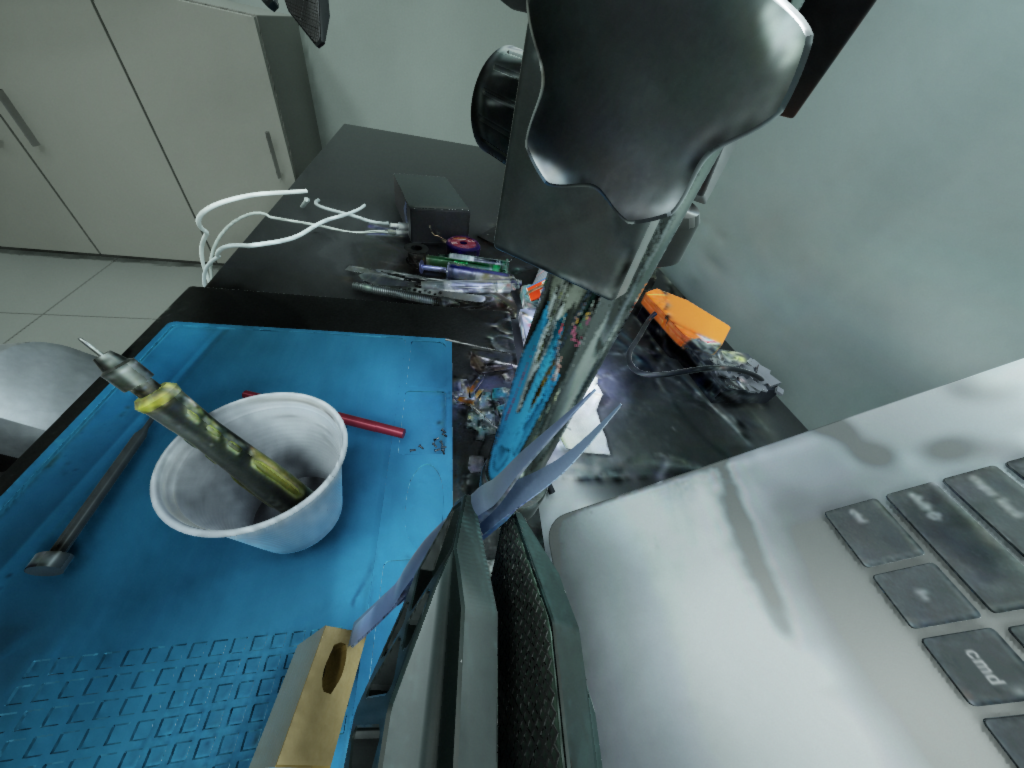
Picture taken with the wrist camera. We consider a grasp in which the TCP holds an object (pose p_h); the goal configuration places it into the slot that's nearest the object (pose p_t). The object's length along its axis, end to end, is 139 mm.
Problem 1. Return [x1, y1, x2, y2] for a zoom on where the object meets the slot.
[250, 550, 450, 750]
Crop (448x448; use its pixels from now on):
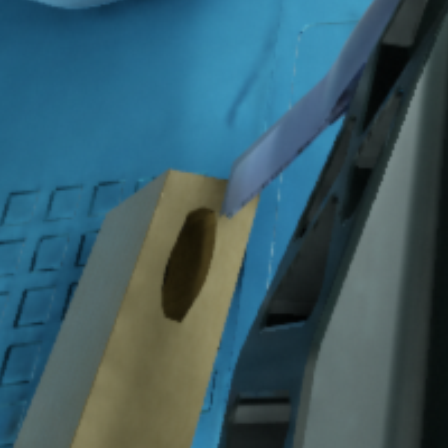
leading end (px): (229, 189)
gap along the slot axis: 1.7 mm
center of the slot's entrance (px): (190, 261)

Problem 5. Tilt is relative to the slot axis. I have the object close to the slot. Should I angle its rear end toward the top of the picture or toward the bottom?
Bottom

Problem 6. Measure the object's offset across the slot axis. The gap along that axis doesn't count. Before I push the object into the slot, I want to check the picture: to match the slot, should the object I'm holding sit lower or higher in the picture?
lower

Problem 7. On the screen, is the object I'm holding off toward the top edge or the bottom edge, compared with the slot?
top
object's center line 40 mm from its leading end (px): (330, 98)
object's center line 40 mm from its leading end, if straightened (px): (331, 128)
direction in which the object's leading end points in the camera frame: [-0.59, 0.67, 0.45]

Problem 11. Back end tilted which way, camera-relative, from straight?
Away from the camera.
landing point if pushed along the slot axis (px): (226, 191)

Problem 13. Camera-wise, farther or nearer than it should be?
Farther

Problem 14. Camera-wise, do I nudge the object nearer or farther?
nearer
